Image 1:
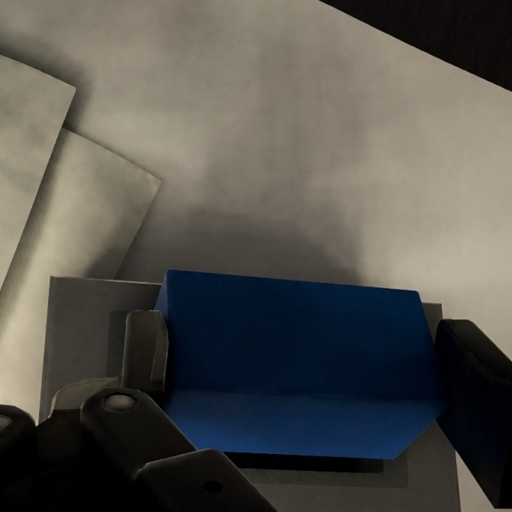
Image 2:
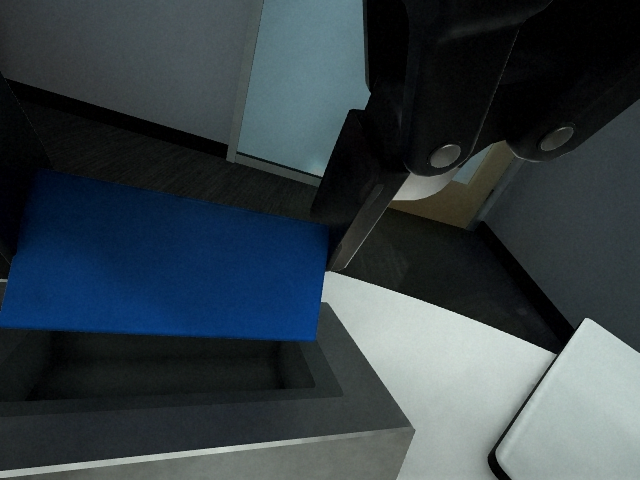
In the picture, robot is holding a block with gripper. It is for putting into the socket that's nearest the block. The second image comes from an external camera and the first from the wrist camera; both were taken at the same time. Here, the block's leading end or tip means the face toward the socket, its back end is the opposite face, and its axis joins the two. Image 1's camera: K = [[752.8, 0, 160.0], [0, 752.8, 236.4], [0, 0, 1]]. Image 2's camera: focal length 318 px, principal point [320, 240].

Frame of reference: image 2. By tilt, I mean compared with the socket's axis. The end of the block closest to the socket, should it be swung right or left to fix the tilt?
It should be swung right.
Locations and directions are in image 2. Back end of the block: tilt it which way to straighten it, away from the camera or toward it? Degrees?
Toward the camera, 20°
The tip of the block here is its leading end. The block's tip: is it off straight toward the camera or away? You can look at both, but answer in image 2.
Toward, by 20°.
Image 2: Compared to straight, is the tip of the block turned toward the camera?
Yes
